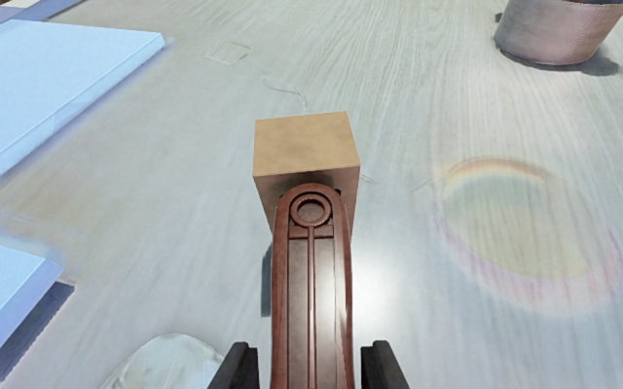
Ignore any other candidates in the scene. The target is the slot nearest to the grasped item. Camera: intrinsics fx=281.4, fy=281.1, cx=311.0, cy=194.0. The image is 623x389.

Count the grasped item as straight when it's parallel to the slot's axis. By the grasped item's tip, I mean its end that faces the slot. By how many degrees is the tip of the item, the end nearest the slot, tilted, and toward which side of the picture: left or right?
5° to the right
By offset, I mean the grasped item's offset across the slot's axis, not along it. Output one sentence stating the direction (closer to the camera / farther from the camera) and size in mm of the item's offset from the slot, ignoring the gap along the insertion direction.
The item is 13.5 mm closer to the camera.
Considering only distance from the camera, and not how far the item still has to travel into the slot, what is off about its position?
It is too close to the camera
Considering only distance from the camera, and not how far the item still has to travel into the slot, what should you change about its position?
Move it farther from the camera
